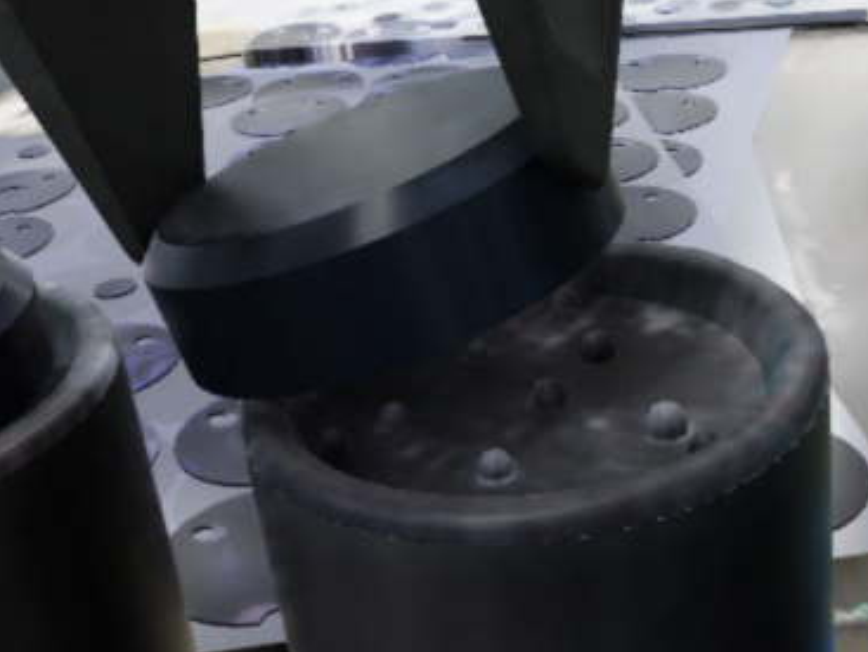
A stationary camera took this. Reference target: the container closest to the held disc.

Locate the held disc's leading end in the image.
(404, 277)

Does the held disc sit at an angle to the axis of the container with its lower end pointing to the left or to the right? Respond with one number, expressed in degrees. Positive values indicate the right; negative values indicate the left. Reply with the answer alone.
13

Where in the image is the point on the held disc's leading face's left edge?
(191, 356)

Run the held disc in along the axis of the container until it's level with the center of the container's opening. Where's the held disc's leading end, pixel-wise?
(414, 338)

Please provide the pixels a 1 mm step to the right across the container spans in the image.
8.1

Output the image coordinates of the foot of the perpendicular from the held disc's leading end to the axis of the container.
(518, 289)

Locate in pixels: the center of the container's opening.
(526, 352)

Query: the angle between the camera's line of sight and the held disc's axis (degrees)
72

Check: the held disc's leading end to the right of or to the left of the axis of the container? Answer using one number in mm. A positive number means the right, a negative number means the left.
-13.8

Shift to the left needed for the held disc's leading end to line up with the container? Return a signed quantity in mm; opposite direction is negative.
-13.8

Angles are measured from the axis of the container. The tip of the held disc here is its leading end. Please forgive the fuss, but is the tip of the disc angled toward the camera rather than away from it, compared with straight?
Yes

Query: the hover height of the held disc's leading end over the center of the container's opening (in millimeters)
8.7

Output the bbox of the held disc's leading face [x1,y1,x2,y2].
[191, 176, 625, 399]

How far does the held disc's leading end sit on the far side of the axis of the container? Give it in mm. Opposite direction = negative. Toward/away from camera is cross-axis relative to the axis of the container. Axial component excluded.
8.3
